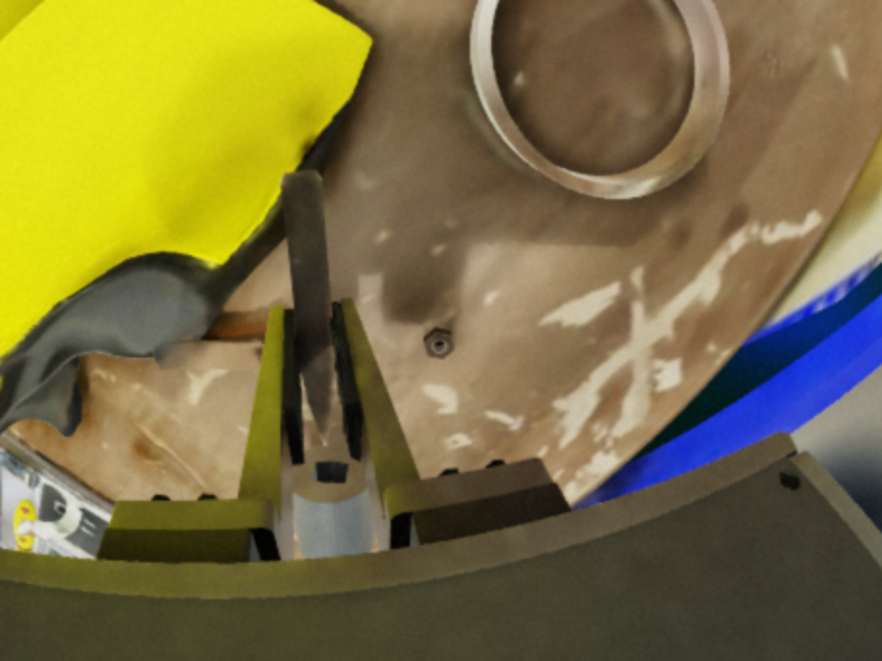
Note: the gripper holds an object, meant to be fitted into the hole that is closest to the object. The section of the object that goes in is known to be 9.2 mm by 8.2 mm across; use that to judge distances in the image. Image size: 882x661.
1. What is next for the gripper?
Swing the object's back end 16 degrees further from the camera, pivoting on its leading end. Roll it 12 degrees clockwise, as seen from its back end. Move the object 1.8 mm further from the camera. Then slide it straight in.

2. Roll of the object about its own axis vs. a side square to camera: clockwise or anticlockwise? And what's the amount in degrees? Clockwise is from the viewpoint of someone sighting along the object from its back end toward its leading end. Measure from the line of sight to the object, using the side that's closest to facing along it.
Can't tell exactly from this view: somewhere between 10 degrees clockwise and 20 degrees anticlockwise. I'd look again from closer, or from another side.

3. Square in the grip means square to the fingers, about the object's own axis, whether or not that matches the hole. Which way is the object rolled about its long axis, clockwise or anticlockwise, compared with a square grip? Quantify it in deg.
Unclear from this view: probably between 22 degrees clockwise and 8 degrees anticlockwise. I'd look again from closer, or from another side.

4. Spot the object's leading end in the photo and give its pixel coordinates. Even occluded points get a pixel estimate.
(324, 436)

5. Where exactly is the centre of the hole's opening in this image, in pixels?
(330, 471)

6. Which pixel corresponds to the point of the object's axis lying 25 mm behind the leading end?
(320, 395)

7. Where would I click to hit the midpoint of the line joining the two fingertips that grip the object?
(314, 331)

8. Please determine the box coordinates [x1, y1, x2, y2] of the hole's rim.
[310, 460, 348, 483]

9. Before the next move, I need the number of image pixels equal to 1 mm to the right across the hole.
2.5

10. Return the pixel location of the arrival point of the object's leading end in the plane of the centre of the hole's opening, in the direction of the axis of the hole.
(328, 474)

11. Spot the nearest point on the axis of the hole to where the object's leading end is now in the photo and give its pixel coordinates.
(326, 433)
